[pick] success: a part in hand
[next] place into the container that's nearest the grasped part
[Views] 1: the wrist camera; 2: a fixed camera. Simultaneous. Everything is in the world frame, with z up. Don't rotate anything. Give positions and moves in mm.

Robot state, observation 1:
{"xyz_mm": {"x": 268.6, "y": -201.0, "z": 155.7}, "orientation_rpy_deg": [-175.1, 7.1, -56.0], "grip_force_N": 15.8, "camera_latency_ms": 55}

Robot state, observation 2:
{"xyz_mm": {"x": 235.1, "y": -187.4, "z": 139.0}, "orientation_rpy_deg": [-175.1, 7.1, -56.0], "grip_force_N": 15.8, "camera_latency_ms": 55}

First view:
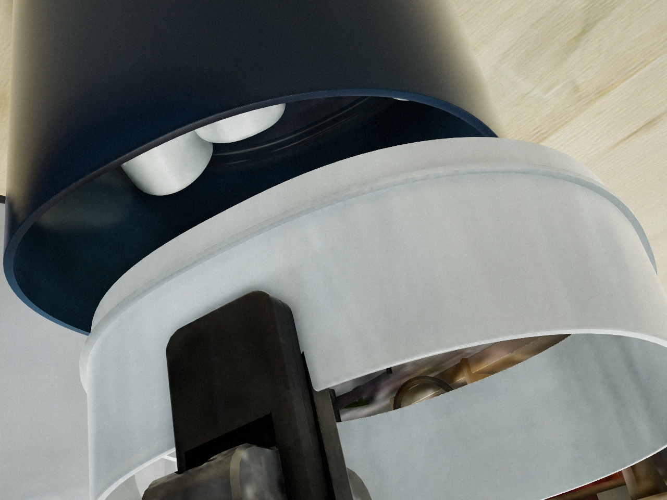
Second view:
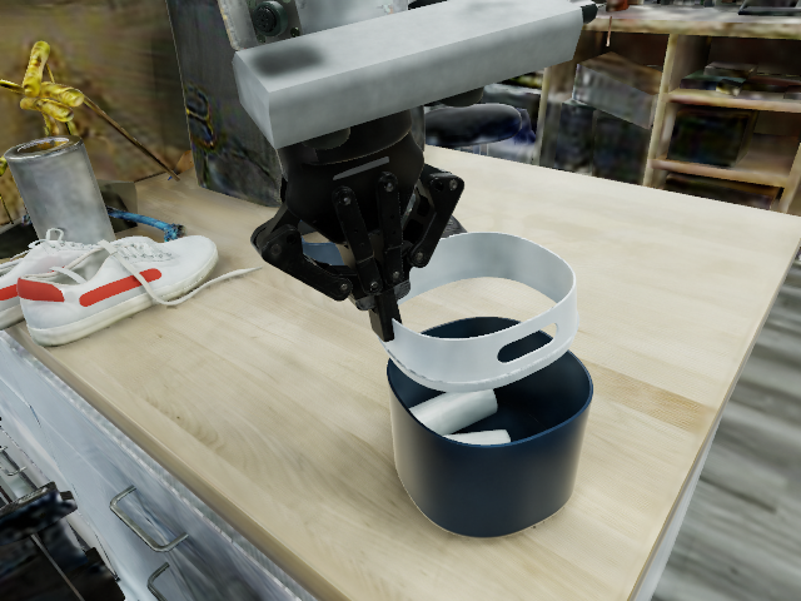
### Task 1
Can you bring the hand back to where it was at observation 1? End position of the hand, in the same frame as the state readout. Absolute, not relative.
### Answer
{"x": 268.6, "y": -201.0, "z": 155.7}
